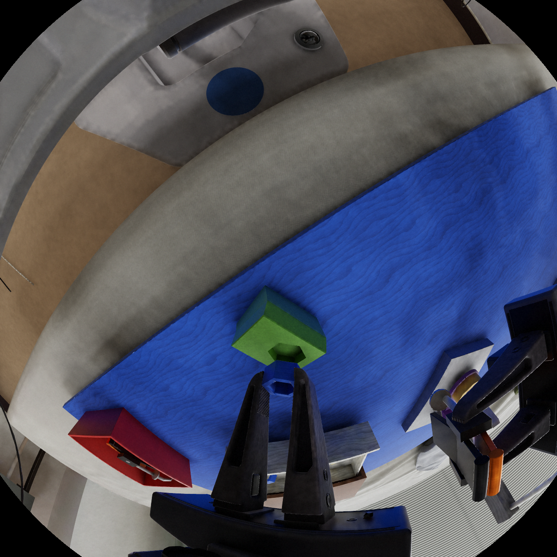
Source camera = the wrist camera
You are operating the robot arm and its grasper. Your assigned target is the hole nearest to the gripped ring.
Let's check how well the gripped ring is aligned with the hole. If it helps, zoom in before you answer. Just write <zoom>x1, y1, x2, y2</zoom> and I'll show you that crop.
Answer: <zoom>250, 300, 350, 400</zoom>
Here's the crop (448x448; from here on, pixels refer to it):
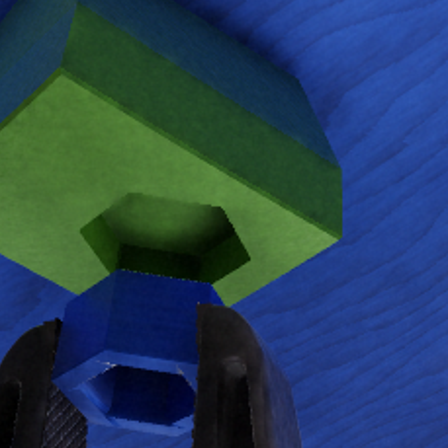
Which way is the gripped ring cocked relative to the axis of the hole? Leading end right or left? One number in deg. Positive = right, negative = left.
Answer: -0.3
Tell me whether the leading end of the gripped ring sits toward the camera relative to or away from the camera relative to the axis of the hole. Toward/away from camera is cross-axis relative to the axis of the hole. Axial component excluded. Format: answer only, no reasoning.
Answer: Toward
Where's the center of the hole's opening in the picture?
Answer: (165, 245)
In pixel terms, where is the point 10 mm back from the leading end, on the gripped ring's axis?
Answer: (144, 383)
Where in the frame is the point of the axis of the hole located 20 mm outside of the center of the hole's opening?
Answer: (148, 362)
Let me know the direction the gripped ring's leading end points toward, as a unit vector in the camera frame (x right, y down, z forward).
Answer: [0.13, -0.56, 0.82]
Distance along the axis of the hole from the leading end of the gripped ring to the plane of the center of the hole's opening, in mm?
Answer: 16.8 mm
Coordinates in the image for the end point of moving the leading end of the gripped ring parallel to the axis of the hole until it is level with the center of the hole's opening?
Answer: (168, 218)
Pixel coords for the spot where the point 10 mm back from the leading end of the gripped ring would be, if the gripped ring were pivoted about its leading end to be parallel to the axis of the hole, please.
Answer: (144, 382)
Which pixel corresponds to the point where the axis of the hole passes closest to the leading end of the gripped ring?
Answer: (151, 343)
